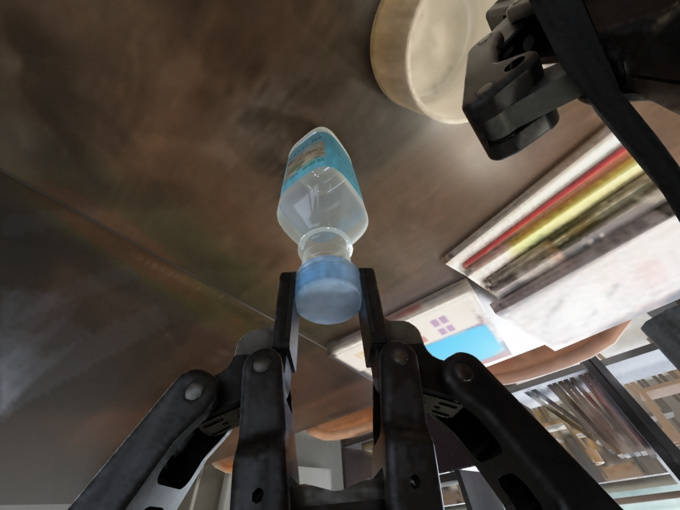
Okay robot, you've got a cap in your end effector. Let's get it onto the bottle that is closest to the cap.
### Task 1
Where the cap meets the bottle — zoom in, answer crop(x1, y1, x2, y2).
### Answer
crop(270, 200, 380, 310)
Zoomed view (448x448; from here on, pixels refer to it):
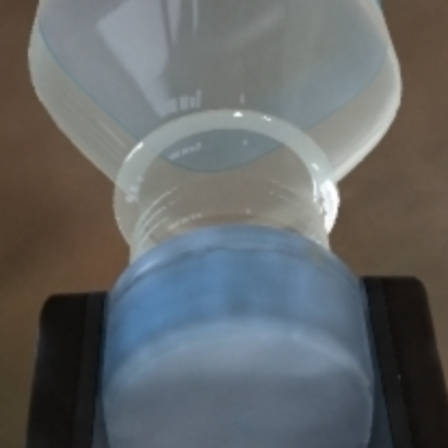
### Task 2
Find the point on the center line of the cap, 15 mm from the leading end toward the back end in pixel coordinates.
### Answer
[239, 421]
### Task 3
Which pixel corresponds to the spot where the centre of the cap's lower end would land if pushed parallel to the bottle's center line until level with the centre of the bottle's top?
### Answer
[232, 249]
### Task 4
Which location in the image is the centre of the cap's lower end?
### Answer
[237, 322]
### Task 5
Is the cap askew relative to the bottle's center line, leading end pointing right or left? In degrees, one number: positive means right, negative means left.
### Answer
1
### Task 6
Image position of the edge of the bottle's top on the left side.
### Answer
[128, 289]
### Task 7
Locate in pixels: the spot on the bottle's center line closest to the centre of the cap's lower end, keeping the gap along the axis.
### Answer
[236, 356]
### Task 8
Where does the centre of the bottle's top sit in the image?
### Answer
[231, 283]
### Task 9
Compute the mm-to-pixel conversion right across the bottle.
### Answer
7.6
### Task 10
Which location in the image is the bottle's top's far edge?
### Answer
[235, 350]
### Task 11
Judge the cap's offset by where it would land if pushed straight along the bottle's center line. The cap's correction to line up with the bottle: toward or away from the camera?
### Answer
Away
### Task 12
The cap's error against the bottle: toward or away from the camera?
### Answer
Toward
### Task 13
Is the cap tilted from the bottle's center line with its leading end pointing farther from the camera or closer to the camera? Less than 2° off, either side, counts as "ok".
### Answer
farther
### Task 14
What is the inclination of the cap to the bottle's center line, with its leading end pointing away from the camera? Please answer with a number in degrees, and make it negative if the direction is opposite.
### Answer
3
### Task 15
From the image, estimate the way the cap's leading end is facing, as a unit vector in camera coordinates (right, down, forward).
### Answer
[-0.06, -0.63, 0.78]
